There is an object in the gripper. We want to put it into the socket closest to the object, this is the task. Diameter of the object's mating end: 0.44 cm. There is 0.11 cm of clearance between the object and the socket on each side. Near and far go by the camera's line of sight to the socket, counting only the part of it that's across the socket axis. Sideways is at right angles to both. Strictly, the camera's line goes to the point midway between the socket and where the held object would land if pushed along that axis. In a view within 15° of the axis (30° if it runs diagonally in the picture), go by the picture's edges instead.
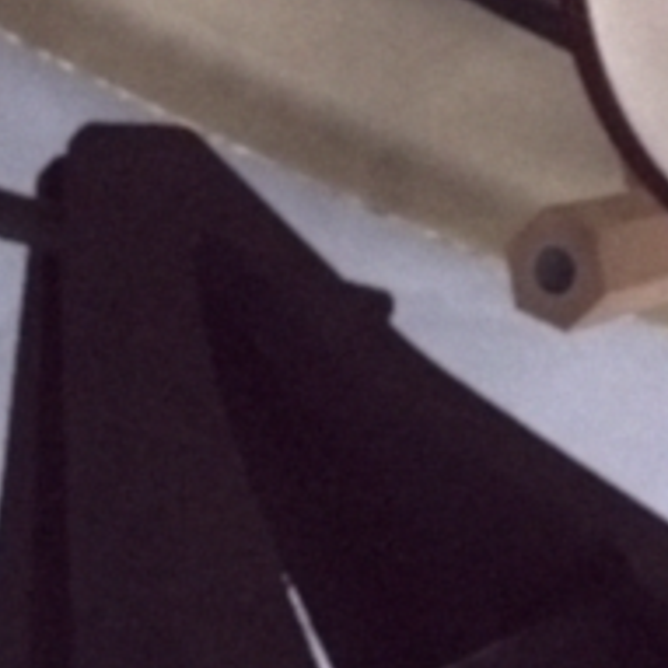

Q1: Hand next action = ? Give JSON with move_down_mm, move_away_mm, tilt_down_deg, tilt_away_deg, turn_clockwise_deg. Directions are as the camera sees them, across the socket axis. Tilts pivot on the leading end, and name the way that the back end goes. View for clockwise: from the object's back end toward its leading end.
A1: {"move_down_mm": 0.1, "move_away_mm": 0.0, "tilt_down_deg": 18, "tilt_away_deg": -5, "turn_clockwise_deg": 0}
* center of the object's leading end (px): (386, 308)
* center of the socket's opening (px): (554, 270)
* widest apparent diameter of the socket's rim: 51 px
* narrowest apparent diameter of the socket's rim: 42 px
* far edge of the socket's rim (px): (533, 275)
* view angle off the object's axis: 49.6°
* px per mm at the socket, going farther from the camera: 6.4
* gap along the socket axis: 33.1 mm
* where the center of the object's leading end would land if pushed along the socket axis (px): (554, 270)
